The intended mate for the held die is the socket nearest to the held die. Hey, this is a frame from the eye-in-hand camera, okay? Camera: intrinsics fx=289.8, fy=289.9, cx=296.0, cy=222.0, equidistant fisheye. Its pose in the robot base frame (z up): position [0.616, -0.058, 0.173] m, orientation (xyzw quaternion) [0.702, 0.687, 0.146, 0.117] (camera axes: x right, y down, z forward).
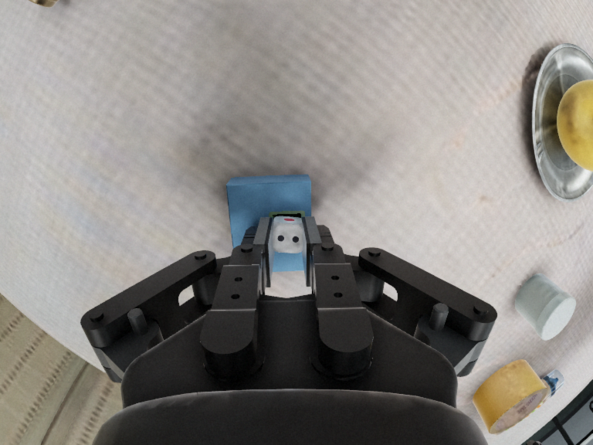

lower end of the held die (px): (287, 230)
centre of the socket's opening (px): (287, 227)
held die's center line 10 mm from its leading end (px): (288, 235)
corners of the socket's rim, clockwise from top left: (271, 214), (302, 213), (302, 240), (273, 241)
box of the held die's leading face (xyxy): [272, 215, 303, 244]
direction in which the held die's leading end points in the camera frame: [-0.04, -0.27, 0.96]
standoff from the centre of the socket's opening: 0.003 m
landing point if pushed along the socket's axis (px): (287, 227)
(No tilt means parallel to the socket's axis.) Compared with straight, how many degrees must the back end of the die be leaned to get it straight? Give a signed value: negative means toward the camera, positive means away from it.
+6°
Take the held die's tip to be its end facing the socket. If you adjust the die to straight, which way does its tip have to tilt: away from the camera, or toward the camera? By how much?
Toward the camera, 6 degrees
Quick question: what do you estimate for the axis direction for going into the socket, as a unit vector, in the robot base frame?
[0.00, 0.00, -1.00]
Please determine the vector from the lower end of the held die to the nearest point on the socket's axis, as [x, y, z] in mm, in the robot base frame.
[0.0, -0.1, 0.0]
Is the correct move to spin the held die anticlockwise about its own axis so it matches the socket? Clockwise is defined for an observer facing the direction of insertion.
yes
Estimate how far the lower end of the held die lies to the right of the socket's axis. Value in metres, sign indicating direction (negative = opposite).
0.000
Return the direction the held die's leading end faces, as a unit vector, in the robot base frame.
[0.10, 0.00, -0.99]
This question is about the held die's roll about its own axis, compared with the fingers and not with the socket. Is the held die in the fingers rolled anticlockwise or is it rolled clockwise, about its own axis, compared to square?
clockwise
